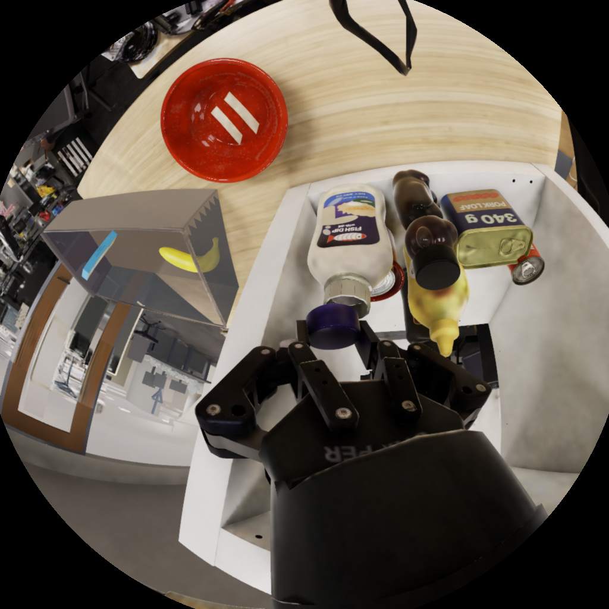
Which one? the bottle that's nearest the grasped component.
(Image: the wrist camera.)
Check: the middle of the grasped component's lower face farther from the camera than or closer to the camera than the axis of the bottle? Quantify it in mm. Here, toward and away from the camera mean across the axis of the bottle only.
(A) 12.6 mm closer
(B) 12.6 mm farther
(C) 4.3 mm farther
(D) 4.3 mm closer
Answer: C

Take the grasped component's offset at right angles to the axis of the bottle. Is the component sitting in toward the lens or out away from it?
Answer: out

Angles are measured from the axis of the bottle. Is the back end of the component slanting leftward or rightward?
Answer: It slants rightward.

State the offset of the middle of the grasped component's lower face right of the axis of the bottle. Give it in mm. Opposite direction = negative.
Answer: -10.7

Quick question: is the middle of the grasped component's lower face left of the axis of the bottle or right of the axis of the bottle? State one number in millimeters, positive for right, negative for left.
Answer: -10.7

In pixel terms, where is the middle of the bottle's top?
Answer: (346, 308)

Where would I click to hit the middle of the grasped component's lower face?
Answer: (331, 318)

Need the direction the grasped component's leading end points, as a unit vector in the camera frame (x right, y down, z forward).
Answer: [-0.03, -0.83, 0.56]

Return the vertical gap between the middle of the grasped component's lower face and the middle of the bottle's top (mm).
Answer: 7.2 mm

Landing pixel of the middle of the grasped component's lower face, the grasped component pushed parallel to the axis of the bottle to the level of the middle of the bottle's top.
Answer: (332, 310)

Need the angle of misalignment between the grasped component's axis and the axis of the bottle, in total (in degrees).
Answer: 11°
